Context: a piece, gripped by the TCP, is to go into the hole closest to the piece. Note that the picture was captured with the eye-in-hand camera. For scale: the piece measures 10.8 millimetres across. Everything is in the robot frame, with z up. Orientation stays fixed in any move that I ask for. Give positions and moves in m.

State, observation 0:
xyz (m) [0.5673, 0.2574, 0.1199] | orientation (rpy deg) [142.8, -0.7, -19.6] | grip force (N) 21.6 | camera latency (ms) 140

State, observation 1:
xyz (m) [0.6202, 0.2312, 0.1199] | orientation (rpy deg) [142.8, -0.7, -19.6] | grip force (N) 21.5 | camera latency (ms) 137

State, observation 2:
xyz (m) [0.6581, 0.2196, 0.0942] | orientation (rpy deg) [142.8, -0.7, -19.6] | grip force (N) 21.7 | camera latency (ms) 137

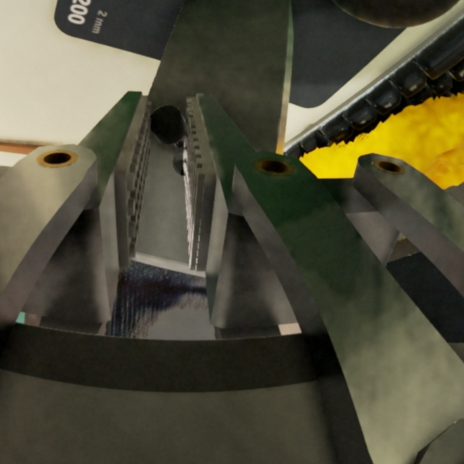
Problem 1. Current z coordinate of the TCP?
0.0942 m
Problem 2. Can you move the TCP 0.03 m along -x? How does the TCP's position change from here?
[-0.0300, 0.0000, 0.0000]
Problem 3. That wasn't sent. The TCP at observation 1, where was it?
[0.6202, 0.2312, 0.1199]
